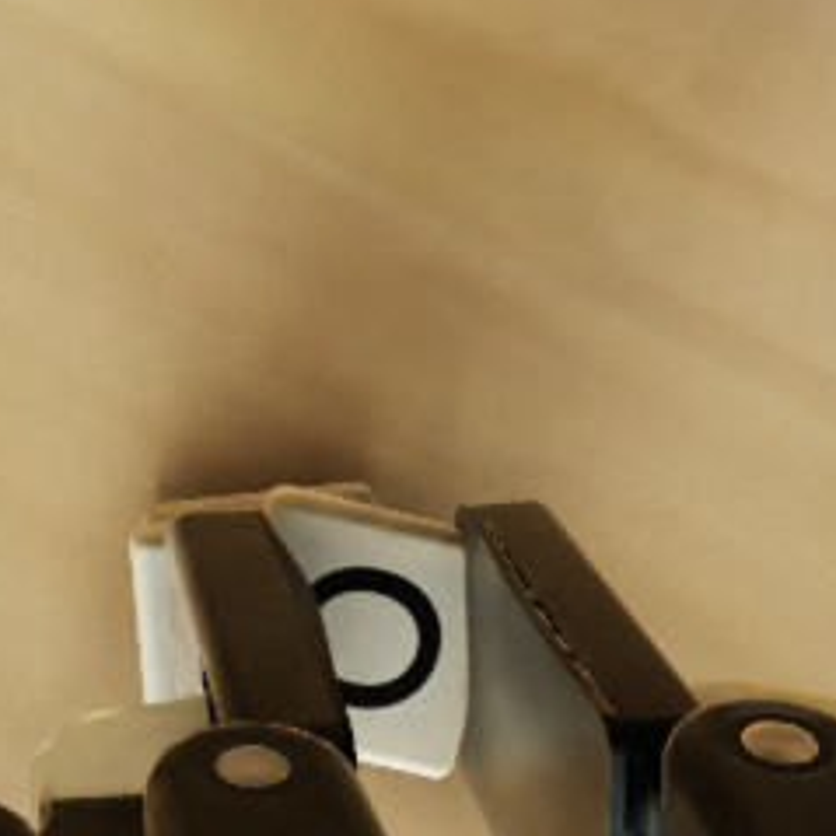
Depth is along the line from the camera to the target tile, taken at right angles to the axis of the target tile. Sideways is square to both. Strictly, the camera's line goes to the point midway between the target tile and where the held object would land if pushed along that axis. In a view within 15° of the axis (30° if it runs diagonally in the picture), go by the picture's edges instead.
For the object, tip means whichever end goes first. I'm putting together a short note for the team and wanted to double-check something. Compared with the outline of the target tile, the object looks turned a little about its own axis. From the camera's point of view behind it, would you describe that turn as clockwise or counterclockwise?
Clockwise

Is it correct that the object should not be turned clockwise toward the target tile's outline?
Yes

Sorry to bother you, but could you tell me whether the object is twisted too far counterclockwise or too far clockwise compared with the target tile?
Clockwise

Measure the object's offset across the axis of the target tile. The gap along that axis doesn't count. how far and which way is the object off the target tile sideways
6.8 mm right

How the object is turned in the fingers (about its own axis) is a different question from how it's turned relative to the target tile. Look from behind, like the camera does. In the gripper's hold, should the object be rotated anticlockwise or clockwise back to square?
It should be rotated anticlockwise by 16 degrees.

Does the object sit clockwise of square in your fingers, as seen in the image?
Yes
